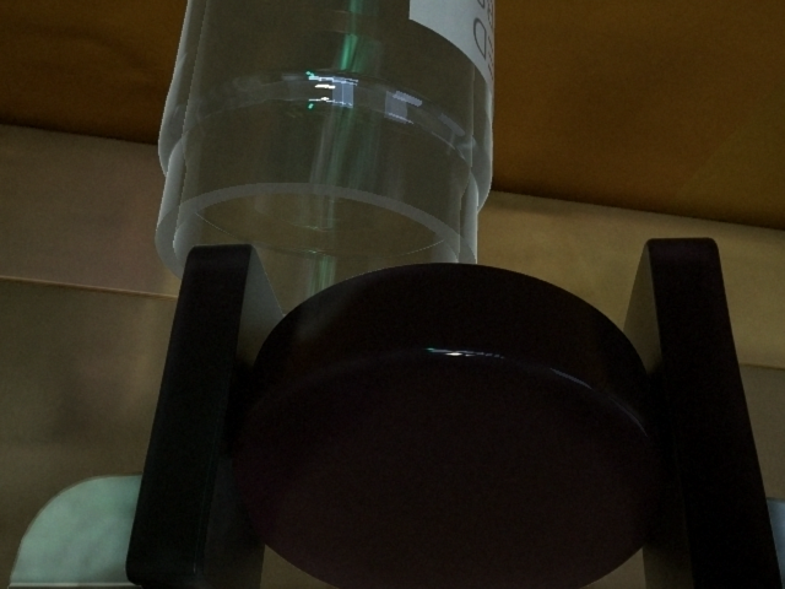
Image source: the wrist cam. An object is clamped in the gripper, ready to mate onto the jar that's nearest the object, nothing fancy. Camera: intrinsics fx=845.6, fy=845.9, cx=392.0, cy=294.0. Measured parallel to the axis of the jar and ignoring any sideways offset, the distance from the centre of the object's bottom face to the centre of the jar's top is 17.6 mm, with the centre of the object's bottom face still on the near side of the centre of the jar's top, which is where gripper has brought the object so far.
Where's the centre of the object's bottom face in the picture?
[446, 413]

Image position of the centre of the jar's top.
[317, 265]

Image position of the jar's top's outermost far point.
[323, 324]

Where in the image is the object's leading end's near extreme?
[474, 261]

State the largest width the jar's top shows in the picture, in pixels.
324 px

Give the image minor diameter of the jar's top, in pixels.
139 px

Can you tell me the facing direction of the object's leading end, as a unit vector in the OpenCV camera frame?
[0.07, -0.66, 0.75]

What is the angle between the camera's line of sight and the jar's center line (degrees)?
64.7°

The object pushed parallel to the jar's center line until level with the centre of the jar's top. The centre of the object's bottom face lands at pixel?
[451, 270]

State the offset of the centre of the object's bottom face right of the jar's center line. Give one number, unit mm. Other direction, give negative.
+16.2

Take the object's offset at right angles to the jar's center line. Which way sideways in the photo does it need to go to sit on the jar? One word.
left

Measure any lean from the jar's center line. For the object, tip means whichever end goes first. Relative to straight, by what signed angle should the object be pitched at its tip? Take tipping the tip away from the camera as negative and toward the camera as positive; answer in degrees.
+24.5°

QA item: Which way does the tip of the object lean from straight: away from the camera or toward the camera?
The tip leans 24.5° away from the camera.

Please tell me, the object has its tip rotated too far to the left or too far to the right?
Too far to the right.

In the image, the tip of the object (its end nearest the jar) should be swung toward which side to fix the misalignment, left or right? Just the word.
left

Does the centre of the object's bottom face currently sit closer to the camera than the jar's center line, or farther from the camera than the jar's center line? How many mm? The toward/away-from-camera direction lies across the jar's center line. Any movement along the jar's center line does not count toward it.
closer, 1.1 mm

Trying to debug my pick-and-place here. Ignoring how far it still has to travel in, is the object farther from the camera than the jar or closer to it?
Closer
